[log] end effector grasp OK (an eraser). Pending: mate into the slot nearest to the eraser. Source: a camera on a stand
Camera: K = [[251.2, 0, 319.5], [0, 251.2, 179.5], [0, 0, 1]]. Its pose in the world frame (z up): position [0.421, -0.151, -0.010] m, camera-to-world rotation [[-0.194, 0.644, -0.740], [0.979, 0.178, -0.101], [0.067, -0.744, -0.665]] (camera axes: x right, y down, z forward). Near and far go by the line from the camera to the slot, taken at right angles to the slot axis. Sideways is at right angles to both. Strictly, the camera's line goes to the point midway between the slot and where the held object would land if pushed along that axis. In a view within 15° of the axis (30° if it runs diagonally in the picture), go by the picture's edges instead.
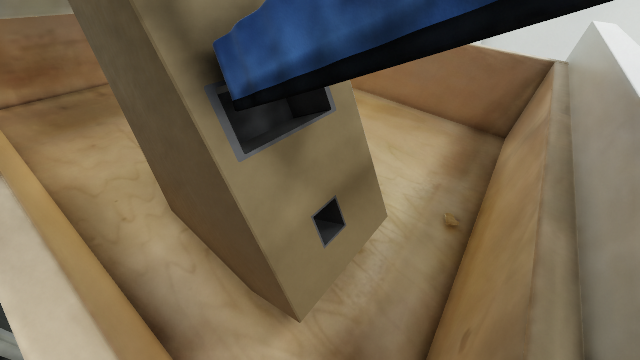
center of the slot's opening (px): (283, 101)
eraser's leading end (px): (275, 71)
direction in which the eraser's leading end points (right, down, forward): [-0.72, -0.04, 0.70]
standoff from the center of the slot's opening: 2.1 mm
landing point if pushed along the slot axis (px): (272, 72)
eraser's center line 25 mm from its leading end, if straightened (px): (317, 50)

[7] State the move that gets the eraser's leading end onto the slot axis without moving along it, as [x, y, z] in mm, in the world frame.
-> [2.4, 5.5, -10.5]

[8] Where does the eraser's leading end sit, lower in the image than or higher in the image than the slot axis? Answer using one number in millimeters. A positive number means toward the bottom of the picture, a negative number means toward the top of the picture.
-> -12.1

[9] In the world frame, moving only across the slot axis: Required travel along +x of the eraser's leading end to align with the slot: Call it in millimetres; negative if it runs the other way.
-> 2.4

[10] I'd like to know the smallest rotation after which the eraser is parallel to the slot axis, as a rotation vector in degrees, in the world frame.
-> [1, 0, -1]

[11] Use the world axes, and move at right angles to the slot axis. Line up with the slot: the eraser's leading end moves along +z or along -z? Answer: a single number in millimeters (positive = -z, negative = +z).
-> 10.5

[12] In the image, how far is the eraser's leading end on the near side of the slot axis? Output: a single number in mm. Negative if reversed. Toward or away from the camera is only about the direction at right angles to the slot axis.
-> 0.1

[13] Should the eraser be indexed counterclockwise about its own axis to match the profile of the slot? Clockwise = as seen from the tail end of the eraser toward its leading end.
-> yes

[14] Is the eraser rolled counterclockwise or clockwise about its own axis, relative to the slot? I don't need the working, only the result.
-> clockwise

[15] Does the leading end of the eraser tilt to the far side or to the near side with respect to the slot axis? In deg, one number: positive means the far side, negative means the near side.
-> -1

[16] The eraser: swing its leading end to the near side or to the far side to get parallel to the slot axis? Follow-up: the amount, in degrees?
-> 1° to the far side

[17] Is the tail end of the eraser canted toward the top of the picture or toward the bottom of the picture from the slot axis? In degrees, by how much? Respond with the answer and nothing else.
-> 1° down
